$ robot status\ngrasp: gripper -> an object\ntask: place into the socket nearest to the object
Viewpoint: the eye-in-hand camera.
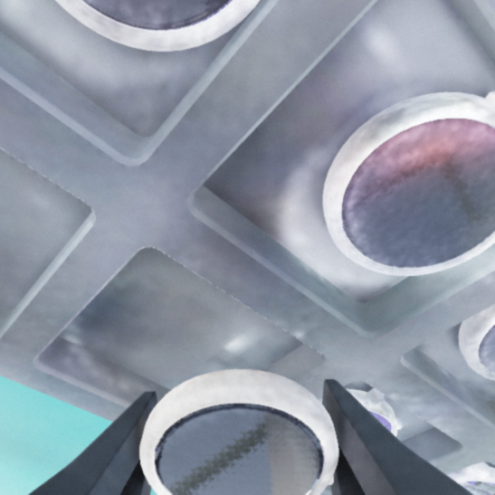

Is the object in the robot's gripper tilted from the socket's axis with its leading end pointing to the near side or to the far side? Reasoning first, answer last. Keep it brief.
Leading end at [239, 435]
10 mm back along its center line: [239, 475]
If it were straight, that would be at [238, 480]
The difference has a component of 4.3 px to the near side
At about 2.04 px/mm, that's 4.3 / 2.04 = 2.1 mm
Its back end leans asin(2.1 / 10) = 12° that way, so its leading end points to the far side
So: far side

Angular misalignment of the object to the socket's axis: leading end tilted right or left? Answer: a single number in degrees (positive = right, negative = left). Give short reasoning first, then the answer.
Leading end at [239, 435]
10 mm back along its center line: [239, 475]
If it were straight, that would be at [238, 480]
The difference has a component of 0.3 px left
At about 4.5 px/mm, that's 0.3 / 4.5 = 0.1 mm
Its back end leans asin(0.1 / 10) = 1° that way, so its leading end points right
So: 1

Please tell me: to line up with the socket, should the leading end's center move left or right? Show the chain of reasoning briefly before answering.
Leading end at [239, 435], socket at [181, 363]
Gap along the axis ≈ 22.1 mm
Pushed straight in, it lands at [241, 358]
Its miss has a component of 59.9 px right
Scale that way ≈ 3.44 px/mm
Offset = 59.9 / 3.44 = 17.4 mm
So: left

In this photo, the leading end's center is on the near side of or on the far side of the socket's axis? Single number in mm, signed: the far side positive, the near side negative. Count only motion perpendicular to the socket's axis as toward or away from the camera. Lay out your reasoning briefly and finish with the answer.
Leading end at [239, 435], socket at [181, 363]
Gap along the axis ≈ 22.1 mm
Pushed straight in, it lands at [241, 358]
Its miss has a component of 9.8 px to the near side
Scale that way ≈ 2.12 px/mm
Offset = 9.8 / 2.12 = 4.6 mm
So: -4.6

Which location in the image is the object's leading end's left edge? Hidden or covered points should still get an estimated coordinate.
[147, 428]

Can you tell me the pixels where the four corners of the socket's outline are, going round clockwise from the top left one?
[145, 242], [334, 363], [203, 440], [29, 364]

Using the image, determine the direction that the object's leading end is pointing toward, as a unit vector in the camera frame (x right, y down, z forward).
[-0.01, -0.40, 0.91]
